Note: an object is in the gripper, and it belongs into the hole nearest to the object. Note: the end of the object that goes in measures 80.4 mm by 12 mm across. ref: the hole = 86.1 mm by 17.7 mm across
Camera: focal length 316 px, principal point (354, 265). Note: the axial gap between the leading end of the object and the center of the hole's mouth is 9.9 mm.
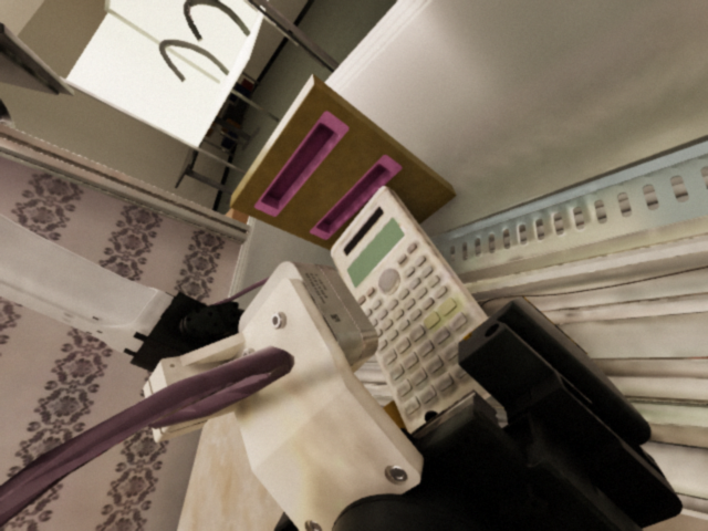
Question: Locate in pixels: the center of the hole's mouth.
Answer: (351, 202)
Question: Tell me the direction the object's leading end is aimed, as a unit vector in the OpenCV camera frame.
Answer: [-0.33, -0.68, 0.65]
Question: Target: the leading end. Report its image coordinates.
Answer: (359, 220)
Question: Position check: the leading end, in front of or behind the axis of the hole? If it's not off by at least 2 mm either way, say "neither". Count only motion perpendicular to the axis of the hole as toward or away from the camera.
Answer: Behind
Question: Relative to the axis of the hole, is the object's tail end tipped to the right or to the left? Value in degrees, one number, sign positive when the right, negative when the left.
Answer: 13
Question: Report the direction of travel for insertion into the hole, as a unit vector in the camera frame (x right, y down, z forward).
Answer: [-0.12, -0.79, 0.60]
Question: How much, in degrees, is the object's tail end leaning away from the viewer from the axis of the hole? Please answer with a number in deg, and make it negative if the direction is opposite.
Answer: -5
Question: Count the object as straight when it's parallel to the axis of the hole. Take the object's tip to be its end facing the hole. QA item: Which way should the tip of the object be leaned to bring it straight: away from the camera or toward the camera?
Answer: The tip should be leaned 5° toward the camera.
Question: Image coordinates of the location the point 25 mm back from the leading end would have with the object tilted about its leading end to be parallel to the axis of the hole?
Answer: (363, 241)
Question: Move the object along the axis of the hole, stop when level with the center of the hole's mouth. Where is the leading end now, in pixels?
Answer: (357, 213)
